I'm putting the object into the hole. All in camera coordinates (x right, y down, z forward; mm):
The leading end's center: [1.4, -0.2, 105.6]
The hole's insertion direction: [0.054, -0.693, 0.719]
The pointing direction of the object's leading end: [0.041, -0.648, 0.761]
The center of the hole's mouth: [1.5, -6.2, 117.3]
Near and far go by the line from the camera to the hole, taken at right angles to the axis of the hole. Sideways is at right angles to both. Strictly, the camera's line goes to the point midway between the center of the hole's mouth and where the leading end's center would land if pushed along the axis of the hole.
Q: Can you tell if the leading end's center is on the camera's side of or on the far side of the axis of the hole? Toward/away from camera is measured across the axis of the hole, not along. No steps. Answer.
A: camera's side
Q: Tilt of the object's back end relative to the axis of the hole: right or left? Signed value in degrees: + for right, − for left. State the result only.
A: 1
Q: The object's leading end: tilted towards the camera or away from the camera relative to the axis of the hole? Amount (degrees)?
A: 4° away
